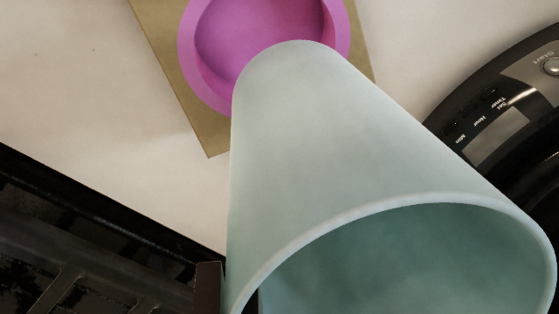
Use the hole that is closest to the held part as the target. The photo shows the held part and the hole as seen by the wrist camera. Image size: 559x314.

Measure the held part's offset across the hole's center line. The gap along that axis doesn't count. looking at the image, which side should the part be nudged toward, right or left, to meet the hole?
left

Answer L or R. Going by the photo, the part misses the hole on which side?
R

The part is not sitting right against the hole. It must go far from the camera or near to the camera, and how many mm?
Near to the camera, by 16 mm.

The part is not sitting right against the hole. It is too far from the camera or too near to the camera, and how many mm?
Too far from the camera, by 16 mm.
